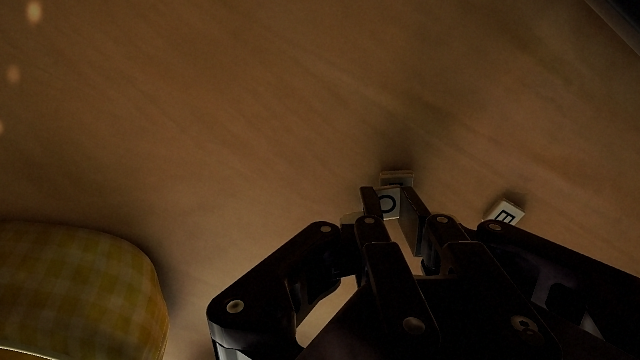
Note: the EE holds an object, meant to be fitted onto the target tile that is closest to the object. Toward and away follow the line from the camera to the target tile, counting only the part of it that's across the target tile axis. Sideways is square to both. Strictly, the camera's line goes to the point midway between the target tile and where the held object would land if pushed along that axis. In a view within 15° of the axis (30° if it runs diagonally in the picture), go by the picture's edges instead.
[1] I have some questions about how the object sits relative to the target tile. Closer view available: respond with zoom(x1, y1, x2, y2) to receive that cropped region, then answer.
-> zoom(340, 140, 440, 240)
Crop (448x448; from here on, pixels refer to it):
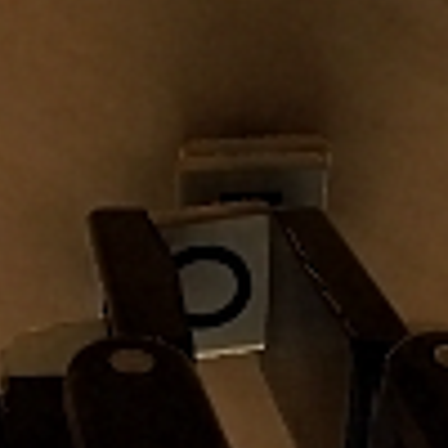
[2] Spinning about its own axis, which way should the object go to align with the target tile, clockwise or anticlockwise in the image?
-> It should go clockwise.
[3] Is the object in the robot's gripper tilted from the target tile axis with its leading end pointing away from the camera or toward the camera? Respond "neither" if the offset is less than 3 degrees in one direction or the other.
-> away
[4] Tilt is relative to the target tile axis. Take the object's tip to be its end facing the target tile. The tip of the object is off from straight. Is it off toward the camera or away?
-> away
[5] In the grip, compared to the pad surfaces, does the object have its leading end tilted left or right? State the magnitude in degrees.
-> Unclear from this view: probably between 17 degrees left and 15 degrees right. A closer look or another angle would help.
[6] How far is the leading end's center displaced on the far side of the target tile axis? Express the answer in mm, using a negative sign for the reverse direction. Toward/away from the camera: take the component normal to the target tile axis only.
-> 0
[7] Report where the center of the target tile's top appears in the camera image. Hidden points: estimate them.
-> (250, 232)
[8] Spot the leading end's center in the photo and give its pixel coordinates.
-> (197, 277)
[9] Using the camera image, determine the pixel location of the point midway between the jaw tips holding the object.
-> (198, 278)
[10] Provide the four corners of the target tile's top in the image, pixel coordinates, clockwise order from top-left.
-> (179, 167), (331, 160), (318, 293), (173, 300)
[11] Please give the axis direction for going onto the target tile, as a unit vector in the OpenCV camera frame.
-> [-0.02, -0.41, 0.91]
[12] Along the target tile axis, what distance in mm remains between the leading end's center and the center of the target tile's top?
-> 4 mm
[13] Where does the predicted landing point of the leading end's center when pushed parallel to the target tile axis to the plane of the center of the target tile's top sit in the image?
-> (190, 260)
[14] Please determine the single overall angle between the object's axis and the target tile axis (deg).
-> 10
